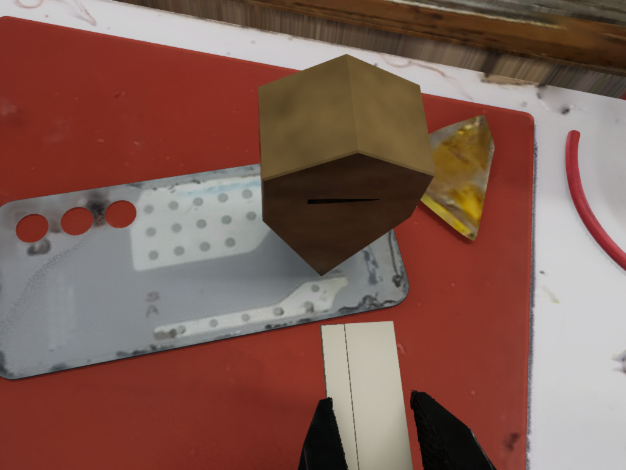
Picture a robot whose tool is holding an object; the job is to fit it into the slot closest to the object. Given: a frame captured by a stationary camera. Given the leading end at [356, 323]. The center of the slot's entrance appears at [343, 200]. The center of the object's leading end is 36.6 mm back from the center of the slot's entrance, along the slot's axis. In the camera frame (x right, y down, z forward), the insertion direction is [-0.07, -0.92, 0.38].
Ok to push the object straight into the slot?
No. Move the object 1.8 mm farther from the camera. Then guide it straight in.
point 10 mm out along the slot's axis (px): [347, 232]
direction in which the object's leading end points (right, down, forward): [-0.08, -0.92, 0.39]
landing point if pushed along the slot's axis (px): [343, 198]
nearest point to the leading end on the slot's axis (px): [357, 324]
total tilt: 0.4 deg
